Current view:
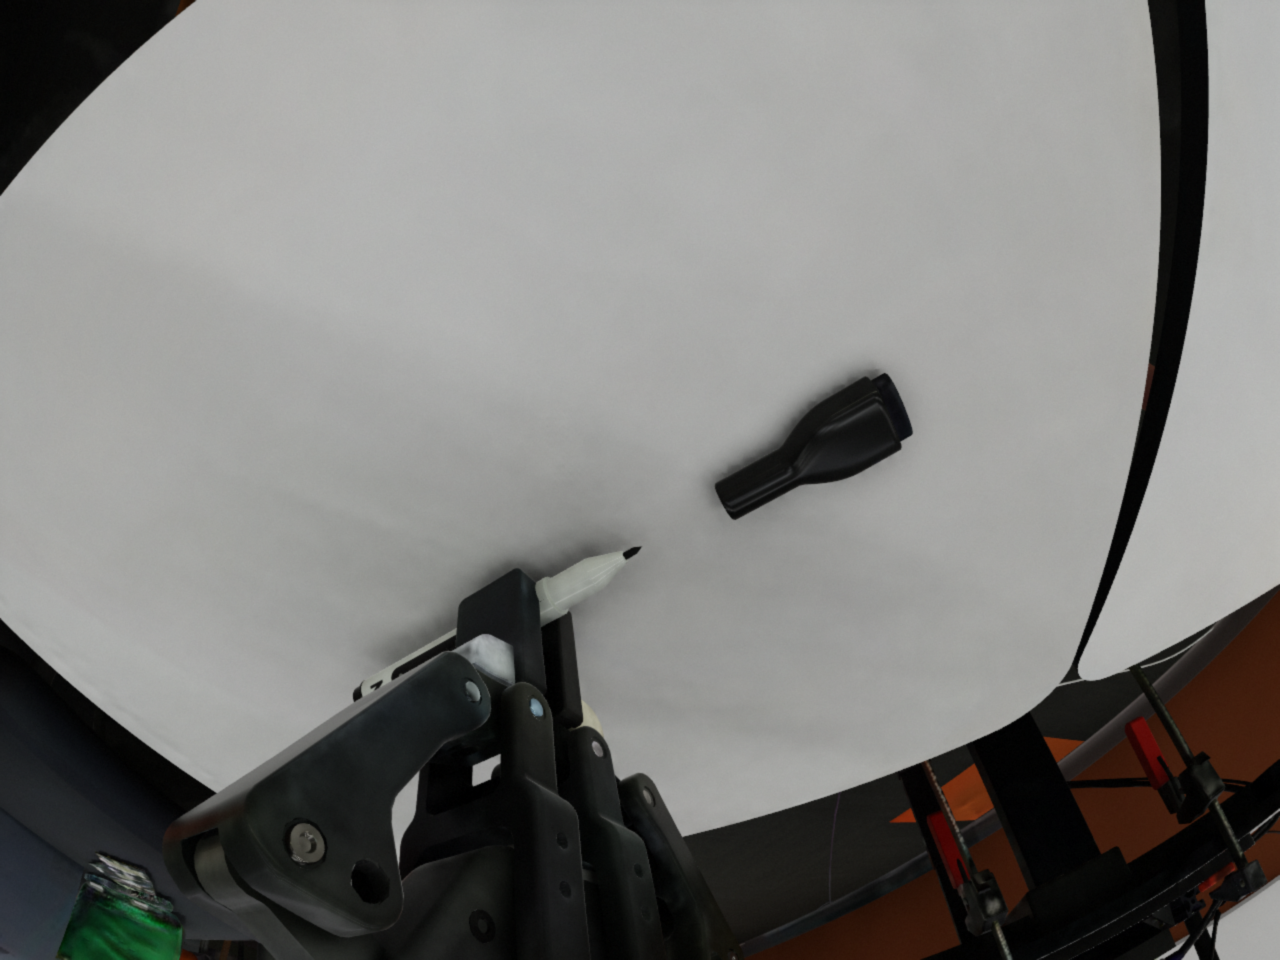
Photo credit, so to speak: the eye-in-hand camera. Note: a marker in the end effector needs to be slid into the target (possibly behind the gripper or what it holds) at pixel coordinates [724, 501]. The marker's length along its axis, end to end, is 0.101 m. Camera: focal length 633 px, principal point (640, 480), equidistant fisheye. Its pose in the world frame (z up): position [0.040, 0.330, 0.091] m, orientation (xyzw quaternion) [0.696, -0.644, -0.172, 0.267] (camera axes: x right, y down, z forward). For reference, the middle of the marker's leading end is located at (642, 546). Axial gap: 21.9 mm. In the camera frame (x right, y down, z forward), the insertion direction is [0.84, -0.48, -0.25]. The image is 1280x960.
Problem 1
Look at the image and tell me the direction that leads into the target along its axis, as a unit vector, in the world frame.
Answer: [0.62, -0.78, 0.01]
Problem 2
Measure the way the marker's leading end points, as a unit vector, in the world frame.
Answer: [0.62, -0.78, -0.05]
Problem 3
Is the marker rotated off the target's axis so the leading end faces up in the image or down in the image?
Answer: up
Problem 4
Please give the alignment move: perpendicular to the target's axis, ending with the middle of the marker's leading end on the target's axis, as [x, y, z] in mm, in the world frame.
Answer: [-1.9, -1.5, -2.9]
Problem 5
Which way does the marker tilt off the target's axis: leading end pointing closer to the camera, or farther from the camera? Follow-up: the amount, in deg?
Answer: farther, 2 deg
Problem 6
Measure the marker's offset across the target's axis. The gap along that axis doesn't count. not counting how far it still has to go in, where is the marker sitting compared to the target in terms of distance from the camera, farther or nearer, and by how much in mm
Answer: nearer, 4 mm
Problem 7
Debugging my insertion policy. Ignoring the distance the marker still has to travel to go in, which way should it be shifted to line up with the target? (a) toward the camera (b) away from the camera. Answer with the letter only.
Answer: b
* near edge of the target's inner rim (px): (721, 503)
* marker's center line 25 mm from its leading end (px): (558, 593)
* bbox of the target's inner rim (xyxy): [715, 486, 733, 517]
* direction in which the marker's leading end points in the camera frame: [0.84, -0.51, -0.21]
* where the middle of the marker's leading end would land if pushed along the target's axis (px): (722, 503)
